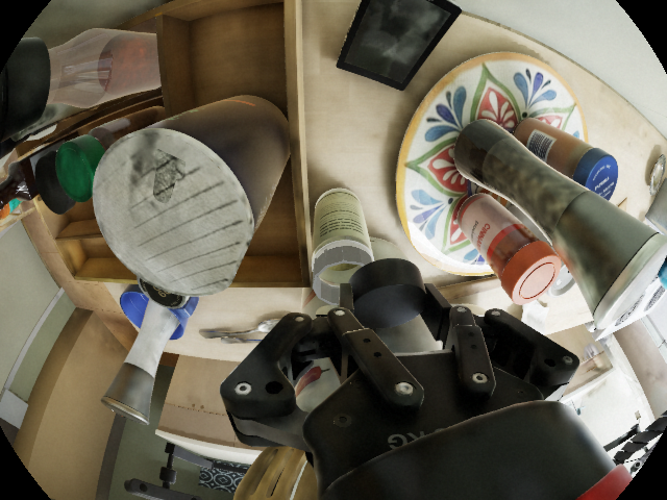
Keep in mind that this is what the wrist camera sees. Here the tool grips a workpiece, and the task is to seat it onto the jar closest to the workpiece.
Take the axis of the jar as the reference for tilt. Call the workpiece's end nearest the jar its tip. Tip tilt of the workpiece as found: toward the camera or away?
As found, the tip is tilted 6° toward the camera.

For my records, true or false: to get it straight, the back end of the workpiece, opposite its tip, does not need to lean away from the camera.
True

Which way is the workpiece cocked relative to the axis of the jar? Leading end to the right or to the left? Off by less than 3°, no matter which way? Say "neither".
neither

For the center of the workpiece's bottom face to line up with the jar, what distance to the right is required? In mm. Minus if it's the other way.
-26.1

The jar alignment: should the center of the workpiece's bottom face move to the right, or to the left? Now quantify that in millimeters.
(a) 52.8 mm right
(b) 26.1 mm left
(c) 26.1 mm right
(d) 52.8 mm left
b

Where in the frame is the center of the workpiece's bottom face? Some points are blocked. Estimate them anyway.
[384, 284]

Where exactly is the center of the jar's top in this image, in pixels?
[345, 285]

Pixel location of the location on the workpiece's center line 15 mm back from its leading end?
[388, 302]

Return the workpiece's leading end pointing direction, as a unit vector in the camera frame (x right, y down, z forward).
[-0.02, -0.68, 0.73]

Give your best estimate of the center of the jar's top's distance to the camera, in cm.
17.6 cm

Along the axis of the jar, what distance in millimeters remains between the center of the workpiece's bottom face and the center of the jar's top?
4.6 mm

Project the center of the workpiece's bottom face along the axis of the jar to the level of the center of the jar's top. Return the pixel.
[383, 279]

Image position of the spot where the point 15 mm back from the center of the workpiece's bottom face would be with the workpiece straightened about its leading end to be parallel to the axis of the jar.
[388, 301]

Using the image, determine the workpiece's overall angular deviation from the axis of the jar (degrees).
6°
